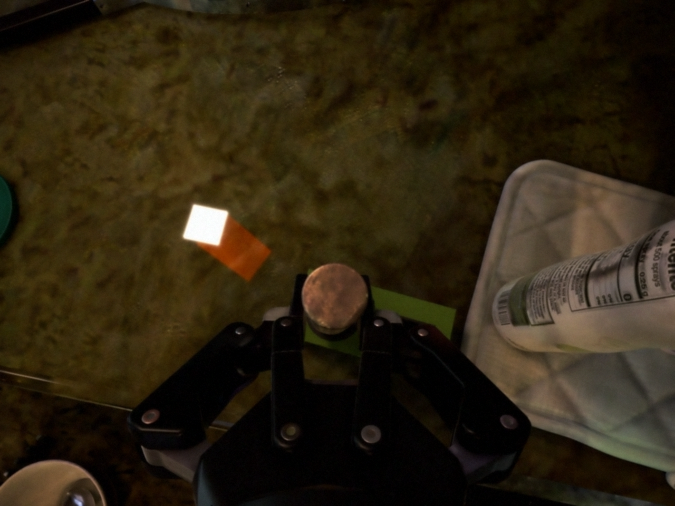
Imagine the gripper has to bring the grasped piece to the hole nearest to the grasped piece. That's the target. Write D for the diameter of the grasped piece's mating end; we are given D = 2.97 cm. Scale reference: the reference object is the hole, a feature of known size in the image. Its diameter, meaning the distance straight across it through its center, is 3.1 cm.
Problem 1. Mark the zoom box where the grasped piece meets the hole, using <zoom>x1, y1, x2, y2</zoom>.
<zoom>290, 270, 390, 370</zoom>
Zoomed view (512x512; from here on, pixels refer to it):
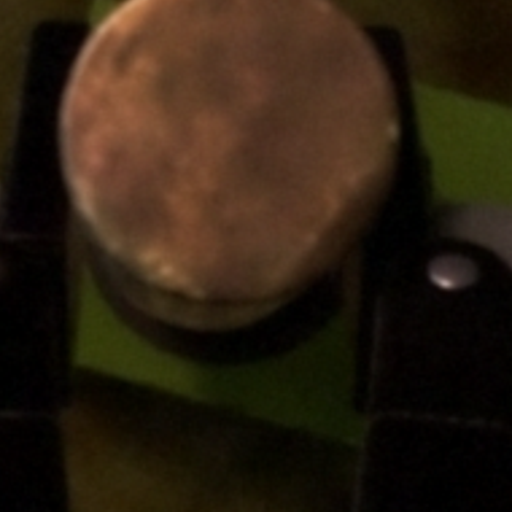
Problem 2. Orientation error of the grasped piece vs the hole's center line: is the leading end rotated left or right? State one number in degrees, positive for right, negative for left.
-1
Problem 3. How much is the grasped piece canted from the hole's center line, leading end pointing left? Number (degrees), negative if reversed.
1
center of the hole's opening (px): [226, 215]
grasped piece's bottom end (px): [210, 208]
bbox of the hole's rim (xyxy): [102, 93, 349, 341]
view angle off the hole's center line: 4°
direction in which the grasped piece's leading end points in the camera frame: [-0.03, 0.23, 0.97]
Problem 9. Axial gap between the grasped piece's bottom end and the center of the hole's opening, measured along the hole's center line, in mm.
Can't tell exactly from nearly end-on: about 0 to 18 mm. A side view would settle it.
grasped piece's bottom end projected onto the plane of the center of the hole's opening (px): [210, 210]
